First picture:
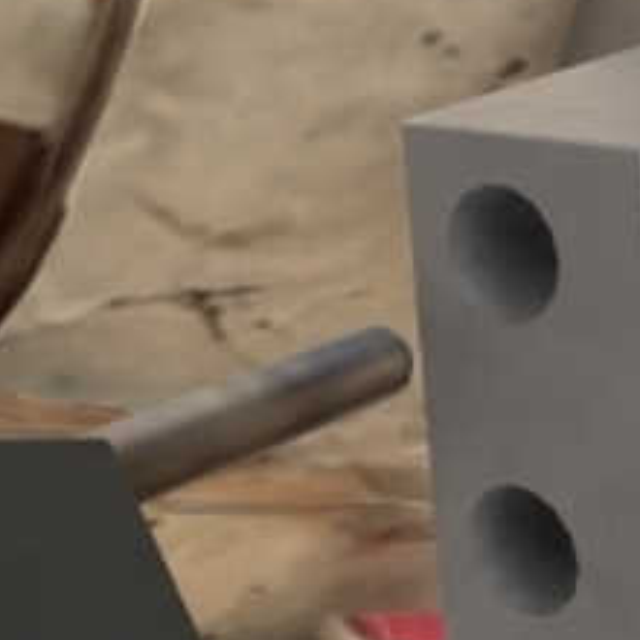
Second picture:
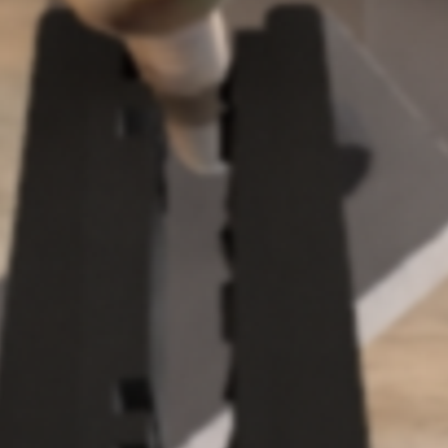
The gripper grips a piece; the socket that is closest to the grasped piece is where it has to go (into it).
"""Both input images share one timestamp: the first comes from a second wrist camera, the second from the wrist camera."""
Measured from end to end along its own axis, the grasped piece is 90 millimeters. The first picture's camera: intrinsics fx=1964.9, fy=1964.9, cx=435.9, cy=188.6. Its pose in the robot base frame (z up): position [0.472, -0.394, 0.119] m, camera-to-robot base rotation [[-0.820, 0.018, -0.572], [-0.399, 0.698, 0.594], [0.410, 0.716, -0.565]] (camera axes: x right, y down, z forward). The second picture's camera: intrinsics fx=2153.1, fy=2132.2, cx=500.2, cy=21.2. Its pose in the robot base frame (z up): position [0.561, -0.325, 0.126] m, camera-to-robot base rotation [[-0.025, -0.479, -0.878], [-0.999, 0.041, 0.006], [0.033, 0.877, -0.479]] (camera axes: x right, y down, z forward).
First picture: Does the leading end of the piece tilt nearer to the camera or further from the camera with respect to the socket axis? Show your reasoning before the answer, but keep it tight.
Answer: Leading end at [391, 358]
20 mm back along its center line: [205, 432]
If it were straight, that would be at [188, 448]
The difference has a component of 20.6 px nearer to the camera
At about 9.2 px/mm, that's 20.6 / 9.2 = 2.2 mm
Its rear end leans asin(2.2 / 20) = 6° that way, so its leading end points further from the camera
=> Further

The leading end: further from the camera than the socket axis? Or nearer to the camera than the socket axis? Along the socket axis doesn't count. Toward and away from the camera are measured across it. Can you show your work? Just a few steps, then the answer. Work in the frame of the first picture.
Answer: Leading end at [391, 358], socket at [501, 254]
Gap along the axis ≈ 7.6 mm
Pushed straight in, it lands at [458, 329]
Its miss has a component of 69.2 px further from the camera
Scale that way ≈ 9.57 px/mm
Offset = 69.2 / 9.57 = 7.2 mm
=> Further
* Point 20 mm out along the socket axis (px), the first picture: [311, 332]
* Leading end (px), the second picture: [210, 143]
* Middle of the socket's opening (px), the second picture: [312, 149]
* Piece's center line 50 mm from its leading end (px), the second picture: [183, 59]
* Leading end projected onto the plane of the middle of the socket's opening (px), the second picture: [222, 154]
